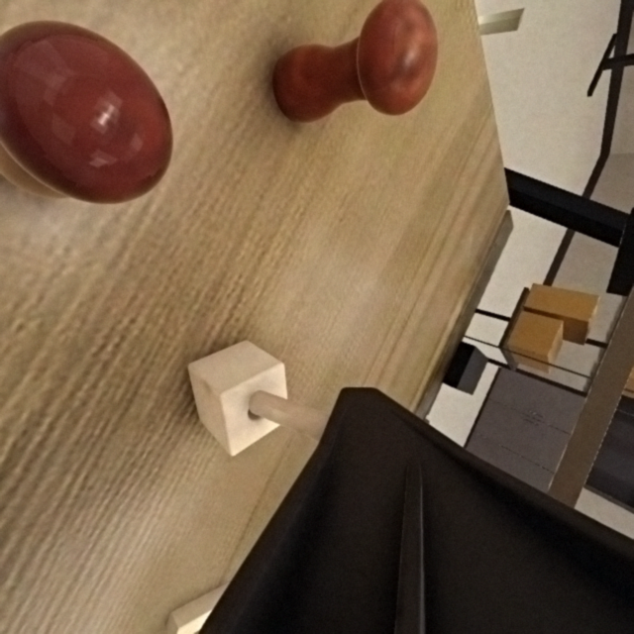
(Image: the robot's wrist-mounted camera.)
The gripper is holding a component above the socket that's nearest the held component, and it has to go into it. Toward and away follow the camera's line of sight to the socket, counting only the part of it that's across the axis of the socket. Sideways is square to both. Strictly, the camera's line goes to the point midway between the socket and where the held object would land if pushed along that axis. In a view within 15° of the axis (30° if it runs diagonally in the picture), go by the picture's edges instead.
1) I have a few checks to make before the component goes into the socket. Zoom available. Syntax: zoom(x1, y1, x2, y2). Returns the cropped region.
zoom(210, 350, 320, 460)
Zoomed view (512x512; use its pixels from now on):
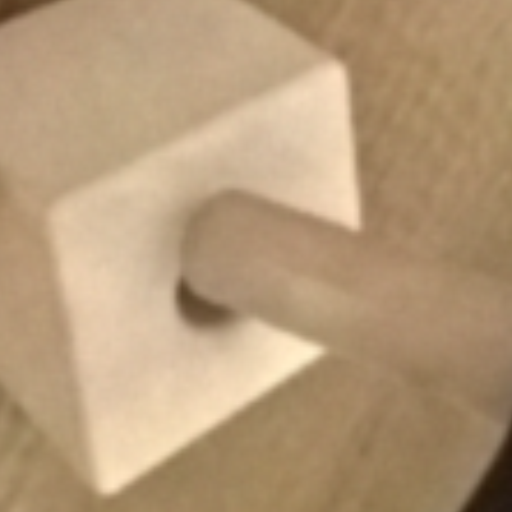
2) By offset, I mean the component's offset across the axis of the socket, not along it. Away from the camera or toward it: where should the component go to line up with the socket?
Away from it
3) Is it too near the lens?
Yes
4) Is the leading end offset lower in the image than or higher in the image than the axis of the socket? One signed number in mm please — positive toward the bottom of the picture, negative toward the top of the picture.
-1.6
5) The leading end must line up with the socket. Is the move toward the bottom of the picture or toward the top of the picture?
Down
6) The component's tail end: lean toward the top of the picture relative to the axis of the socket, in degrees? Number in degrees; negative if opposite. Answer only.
13
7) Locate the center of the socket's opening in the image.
(232, 278)
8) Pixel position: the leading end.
(219, 241)
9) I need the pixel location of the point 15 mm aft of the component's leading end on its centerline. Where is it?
(355, 294)
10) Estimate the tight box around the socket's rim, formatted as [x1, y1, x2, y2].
[179, 222, 282, 334]
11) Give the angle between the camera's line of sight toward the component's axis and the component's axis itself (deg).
47°
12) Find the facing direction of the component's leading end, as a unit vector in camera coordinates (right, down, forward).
[-0.79, -0.10, 0.60]
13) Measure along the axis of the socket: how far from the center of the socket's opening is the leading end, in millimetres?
1.4 mm
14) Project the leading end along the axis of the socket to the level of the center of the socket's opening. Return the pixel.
(210, 233)
